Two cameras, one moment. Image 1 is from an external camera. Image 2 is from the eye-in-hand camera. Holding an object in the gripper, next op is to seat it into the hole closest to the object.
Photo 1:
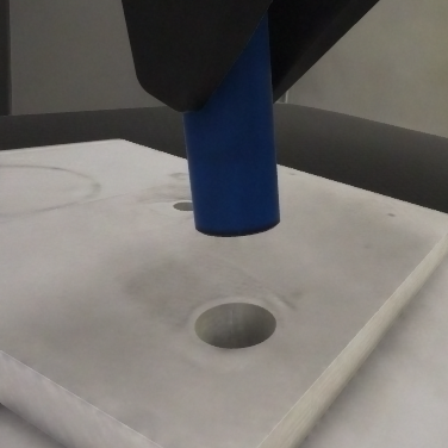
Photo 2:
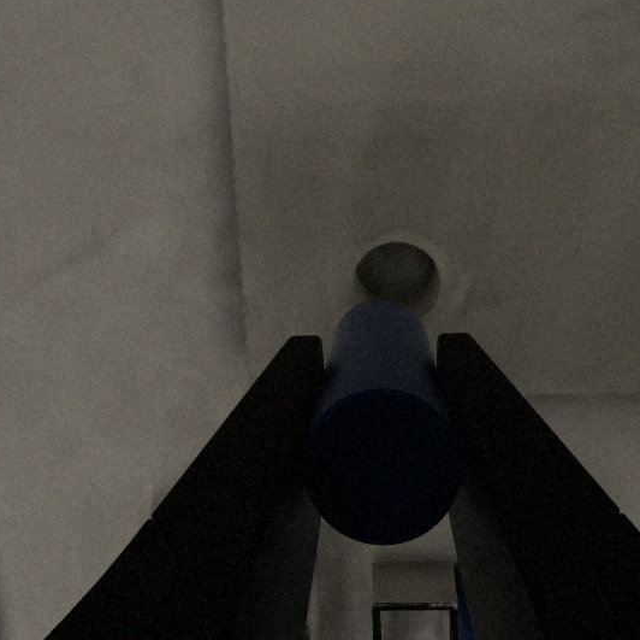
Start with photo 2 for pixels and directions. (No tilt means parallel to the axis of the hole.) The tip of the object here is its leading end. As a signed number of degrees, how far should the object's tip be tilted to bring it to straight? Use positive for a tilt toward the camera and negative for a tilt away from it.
+11°
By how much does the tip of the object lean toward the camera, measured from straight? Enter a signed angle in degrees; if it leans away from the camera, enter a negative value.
-11°
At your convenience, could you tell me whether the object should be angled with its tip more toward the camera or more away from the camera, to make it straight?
Toward
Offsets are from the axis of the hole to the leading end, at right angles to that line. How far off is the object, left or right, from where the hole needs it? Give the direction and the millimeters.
3.3 mm left
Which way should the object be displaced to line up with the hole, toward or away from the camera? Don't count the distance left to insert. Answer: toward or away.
toward
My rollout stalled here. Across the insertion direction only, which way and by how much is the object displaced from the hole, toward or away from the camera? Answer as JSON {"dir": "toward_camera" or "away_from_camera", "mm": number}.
{"dir": "away_from_camera", "mm": 1.5}
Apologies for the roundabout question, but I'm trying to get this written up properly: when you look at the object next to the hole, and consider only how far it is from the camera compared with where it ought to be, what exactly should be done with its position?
Move it closer to the camera
